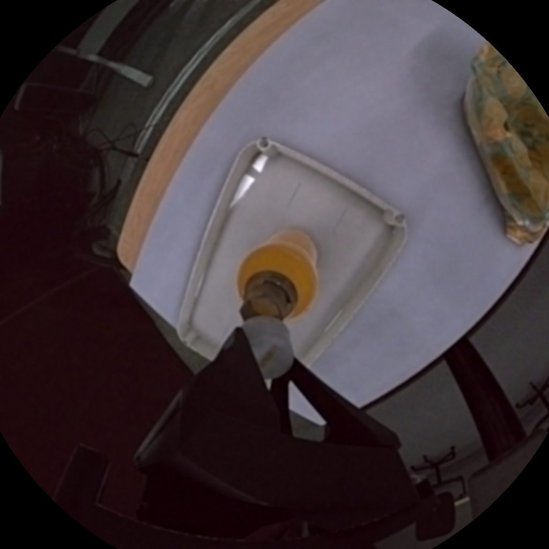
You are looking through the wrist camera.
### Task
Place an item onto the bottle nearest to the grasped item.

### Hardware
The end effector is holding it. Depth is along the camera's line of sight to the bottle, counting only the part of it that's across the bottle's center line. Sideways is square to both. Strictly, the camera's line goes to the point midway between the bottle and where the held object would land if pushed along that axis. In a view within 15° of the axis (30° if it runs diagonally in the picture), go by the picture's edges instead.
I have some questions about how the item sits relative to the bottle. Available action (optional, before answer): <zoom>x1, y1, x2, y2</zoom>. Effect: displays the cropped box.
<zoom>230, 280, 340, 390</zoom>
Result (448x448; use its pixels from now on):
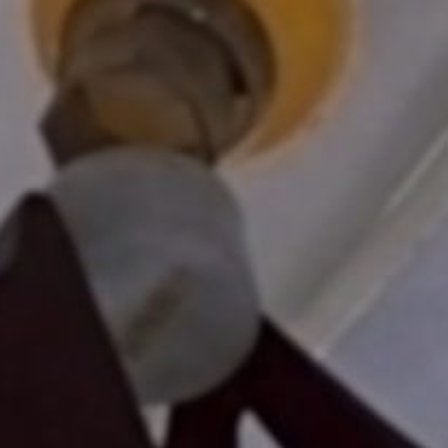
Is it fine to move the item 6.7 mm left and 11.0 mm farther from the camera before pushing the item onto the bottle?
Not yet. That move goes the wrong way. Swing the item's rear end 15 degrees left and 8 degrees farther from the camera, pivoting on its leading end. Shift the item 6.7 mm left and 11.0 mm closer to the camera. Then slide it straight on.
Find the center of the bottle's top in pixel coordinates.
x=125, y=144
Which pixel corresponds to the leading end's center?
x=135, y=239
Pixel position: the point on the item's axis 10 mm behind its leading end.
x=138, y=284
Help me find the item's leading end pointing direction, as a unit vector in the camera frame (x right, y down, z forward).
[-0.08, -0.34, 0.94]
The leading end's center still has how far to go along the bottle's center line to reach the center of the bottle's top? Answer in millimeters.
4.7 mm
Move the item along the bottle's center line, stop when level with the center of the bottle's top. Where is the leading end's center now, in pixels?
x=143, y=220
